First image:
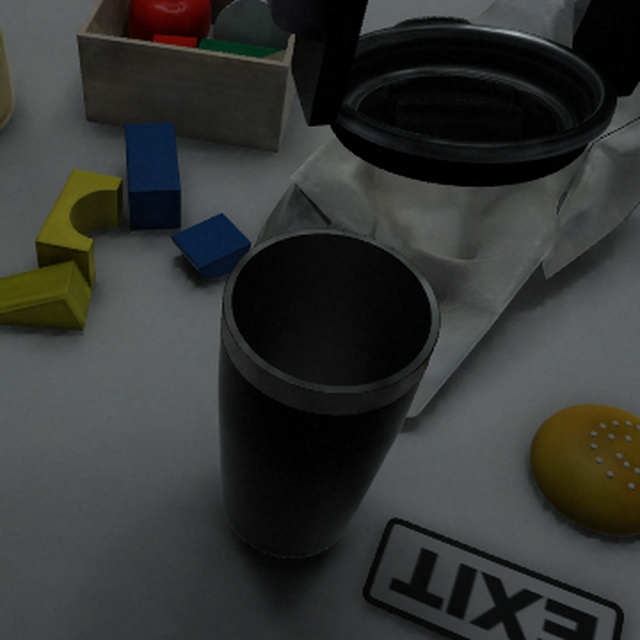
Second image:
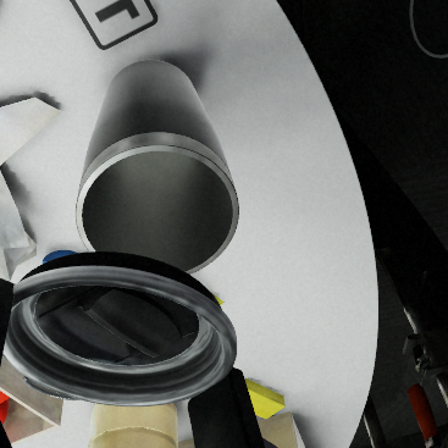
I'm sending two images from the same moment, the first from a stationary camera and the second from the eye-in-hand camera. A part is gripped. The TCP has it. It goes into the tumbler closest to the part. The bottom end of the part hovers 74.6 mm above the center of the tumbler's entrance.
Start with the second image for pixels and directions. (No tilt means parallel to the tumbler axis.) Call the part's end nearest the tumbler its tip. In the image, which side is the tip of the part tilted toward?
Right
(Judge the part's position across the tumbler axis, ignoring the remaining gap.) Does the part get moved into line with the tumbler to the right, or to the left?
right
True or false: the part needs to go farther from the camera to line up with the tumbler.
True
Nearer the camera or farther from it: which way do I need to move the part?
Farther from it.
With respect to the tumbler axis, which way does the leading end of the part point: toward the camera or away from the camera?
Toward
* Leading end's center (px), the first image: (453, 122)
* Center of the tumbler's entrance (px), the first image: (330, 304)
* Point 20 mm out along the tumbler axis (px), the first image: (340, 262)
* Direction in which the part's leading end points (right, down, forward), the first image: [0.04, 0.74, 0.67]
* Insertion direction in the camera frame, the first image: [0.00, 0.60, 0.80]
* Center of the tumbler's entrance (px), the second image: (157, 218)
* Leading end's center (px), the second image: (116, 320)
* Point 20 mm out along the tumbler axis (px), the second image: (159, 247)
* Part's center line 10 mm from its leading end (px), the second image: (112, 349)
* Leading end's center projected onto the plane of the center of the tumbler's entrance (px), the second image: (123, 190)
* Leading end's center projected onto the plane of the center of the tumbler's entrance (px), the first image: (393, 310)
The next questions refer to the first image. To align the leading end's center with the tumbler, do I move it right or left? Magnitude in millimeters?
20.0 mm left
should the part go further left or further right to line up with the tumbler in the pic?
further left
